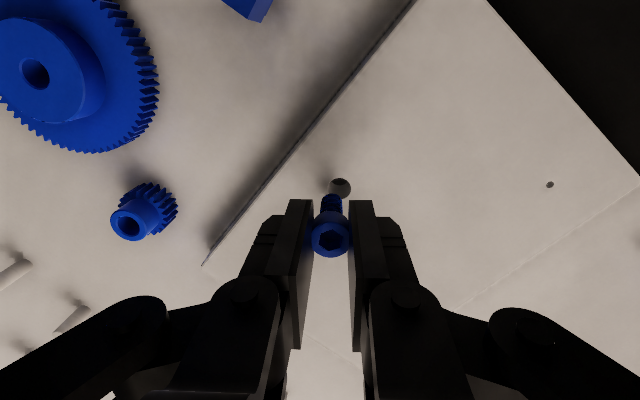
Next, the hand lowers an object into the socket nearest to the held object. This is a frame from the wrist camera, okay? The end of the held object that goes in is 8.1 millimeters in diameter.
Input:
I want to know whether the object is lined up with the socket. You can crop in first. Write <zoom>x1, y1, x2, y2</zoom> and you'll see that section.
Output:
<zoom>270, 140, 390, 260</zoom>
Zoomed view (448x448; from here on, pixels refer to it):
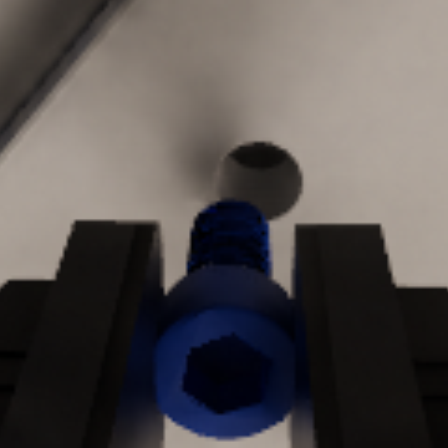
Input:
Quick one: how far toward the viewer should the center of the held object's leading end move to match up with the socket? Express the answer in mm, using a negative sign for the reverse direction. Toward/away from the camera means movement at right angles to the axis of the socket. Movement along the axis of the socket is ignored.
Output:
+3.4
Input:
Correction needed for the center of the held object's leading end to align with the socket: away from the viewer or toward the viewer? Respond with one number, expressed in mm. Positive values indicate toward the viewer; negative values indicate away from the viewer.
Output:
+3.4
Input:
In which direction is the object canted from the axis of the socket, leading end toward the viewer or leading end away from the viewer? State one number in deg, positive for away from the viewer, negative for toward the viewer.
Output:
+3
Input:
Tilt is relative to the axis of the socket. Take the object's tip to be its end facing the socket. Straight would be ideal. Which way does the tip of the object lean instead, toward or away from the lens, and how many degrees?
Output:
Away from the lens, 3°
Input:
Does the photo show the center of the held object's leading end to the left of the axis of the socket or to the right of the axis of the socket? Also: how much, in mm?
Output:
left, 2.7 mm
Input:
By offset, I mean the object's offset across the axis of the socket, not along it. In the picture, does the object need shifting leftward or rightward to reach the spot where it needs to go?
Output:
It needs shifting rightward.
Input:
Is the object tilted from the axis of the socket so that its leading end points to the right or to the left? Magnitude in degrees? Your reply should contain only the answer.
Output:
left, 1°
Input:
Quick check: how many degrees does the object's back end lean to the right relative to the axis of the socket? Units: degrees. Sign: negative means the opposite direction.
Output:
+1
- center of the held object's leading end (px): (230, 234)
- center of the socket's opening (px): (258, 182)
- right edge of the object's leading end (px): (270, 236)
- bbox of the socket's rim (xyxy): [216, 143, 300, 221]
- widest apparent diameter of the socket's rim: 85 px
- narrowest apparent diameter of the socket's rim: 77 px
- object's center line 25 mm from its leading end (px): (226, 357)
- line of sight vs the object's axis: 24°
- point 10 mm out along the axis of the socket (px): (257, 224)
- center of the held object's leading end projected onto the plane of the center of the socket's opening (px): (232, 210)
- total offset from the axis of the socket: 4.3 mm
